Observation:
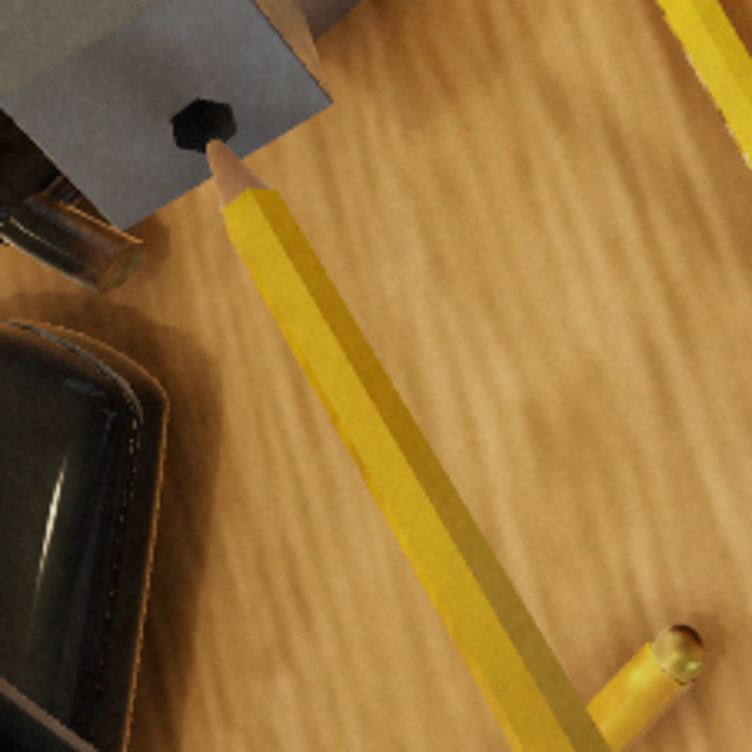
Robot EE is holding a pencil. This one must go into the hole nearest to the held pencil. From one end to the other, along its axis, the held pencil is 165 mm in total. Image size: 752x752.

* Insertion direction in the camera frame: [-0.26, -0.54, 0.80]

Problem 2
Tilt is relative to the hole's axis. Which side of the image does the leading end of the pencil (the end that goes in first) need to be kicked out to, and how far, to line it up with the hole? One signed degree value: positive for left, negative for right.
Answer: -11°

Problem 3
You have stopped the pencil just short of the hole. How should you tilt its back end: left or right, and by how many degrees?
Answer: Left, 11°
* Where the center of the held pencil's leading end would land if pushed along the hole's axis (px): [206, 125]
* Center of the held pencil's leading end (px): [209, 136]

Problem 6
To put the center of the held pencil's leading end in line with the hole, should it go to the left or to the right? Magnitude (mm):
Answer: 0.3 mm left
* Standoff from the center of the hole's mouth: 2.2 mm

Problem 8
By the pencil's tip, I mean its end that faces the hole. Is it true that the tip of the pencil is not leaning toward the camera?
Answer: No

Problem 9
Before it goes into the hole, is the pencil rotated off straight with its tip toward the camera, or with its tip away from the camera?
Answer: It's rotated with its tip toward the camera.
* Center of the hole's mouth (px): [203, 126]
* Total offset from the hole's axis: 0.3 mm
